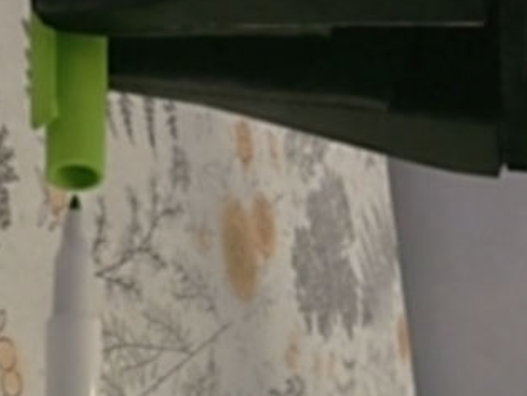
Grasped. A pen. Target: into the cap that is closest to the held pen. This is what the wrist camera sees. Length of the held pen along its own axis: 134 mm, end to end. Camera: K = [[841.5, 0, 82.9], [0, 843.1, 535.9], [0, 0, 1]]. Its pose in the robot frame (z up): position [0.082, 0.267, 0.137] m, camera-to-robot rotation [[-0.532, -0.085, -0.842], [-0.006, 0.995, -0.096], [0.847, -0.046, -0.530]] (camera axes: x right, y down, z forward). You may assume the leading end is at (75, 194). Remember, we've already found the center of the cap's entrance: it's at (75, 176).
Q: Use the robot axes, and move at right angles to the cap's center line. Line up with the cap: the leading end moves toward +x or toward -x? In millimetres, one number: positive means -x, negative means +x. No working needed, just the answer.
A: 1.5

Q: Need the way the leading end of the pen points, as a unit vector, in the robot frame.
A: [0.04, -1.00, 0.03]

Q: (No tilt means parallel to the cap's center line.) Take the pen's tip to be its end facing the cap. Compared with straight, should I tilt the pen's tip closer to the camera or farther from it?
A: Farther from the camera.

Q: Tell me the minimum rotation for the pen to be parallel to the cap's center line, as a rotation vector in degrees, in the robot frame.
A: [2, 0, -2]

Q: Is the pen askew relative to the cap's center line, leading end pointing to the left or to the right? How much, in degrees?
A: 0°

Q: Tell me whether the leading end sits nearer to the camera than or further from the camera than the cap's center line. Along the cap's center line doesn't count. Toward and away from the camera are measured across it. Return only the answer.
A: nearer

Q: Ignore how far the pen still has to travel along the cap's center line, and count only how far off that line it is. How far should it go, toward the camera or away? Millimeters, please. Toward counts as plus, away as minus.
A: -1.8 mm

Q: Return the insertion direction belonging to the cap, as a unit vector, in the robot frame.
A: [0.00, -1.00, 0.00]
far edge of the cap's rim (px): (75, 188)
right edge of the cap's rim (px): (98, 177)
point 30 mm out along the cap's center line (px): (73, 335)
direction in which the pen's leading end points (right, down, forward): [0.01, -1.00, 0.05]
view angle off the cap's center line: 61°
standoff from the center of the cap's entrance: 4.3 mm
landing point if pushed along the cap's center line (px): (75, 171)
